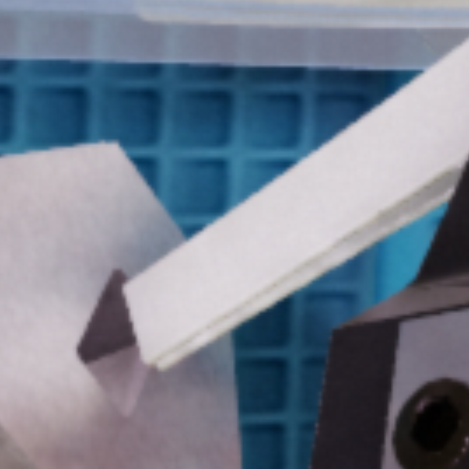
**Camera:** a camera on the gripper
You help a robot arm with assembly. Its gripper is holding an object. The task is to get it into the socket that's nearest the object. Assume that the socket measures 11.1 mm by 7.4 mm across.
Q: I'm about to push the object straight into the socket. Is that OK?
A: No. Tilt the object's tail end 10° down in the image and 5° toward the camera, pivoting on its leading end. Turn it 33° clockwise, as seen from its tail end. Then slide it straight in.
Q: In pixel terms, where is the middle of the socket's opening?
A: (122, 339)
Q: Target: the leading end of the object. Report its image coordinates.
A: (143, 327)
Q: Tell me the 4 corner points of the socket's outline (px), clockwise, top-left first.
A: (116, 263), (165, 328), (128, 420), (73, 352)
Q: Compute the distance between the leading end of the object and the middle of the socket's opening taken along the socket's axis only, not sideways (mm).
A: 2 mm
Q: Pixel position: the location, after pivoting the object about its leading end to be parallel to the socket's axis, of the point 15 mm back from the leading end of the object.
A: (306, 260)
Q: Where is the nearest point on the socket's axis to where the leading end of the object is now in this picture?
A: (145, 330)
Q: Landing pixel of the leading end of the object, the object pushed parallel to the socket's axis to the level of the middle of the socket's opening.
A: (120, 336)
